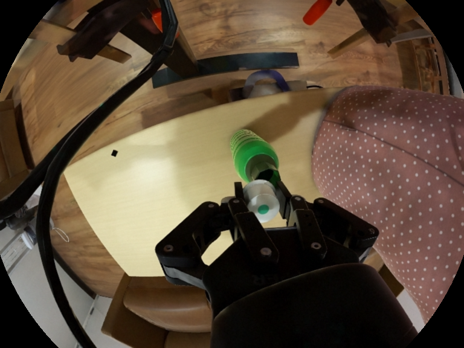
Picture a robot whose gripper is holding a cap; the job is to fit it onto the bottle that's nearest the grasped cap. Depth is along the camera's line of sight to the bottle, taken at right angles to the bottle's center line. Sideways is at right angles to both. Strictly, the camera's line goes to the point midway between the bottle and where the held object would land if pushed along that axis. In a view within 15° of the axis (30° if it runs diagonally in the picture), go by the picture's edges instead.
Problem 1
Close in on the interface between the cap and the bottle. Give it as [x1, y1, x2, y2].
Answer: [200, 150, 300, 250]
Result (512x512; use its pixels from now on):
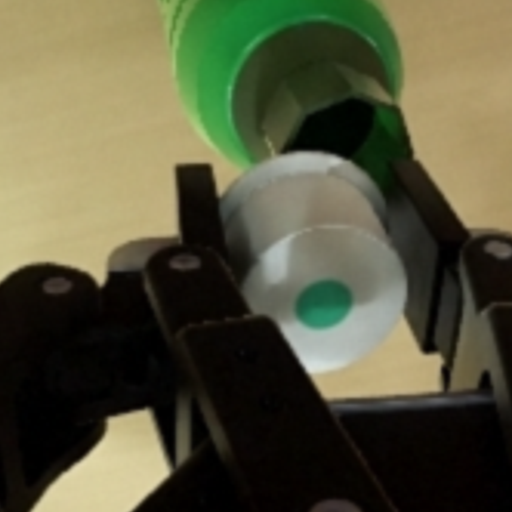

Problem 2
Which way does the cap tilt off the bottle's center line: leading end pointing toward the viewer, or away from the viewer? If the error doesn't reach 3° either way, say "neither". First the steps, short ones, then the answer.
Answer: If it were straight, the cap would be seen about 31° from end-on
It's seen about 32° from end-on
Its tail end leans 32 - 31 = 1° away from the viewer, so its leading end points toward the viewer
Answer: neither

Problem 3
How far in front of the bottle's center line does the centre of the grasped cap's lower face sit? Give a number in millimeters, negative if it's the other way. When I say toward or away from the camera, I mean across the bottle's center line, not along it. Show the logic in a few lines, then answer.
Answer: Leading end at (297, 236), bottle at (347, 158)
Gap along the axis ≈ 14.7 mm
Pushed straight on, it lands at (283, 202)
Its miss has a component of 8.9 px away from the viewer
Scale that way ≈ 4.29 px/mm
Offset = 8.9 / 4.29 = 2.1 mm
Answer: -2.1

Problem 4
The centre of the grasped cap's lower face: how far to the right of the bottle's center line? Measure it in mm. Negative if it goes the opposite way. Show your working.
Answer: Leading end at (297, 236), bottle at (347, 158)
Gap along the axis ≈ 14.7 mm
Pushed straight on, it lands at (283, 202)
Its miss has a component of 77.0 px to the left
Scale that way ≈ 4.88 px/mm
Offset = 77.0 / 4.88 = 15.8 mm
Answer: -15.8
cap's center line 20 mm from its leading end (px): (320, 293)
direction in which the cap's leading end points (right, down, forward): [-0.06, -0.38, 0.92]
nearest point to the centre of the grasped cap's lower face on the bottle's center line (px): (366, 189)
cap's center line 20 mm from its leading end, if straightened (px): (320, 292)
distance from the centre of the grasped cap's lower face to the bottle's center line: 15.9 mm
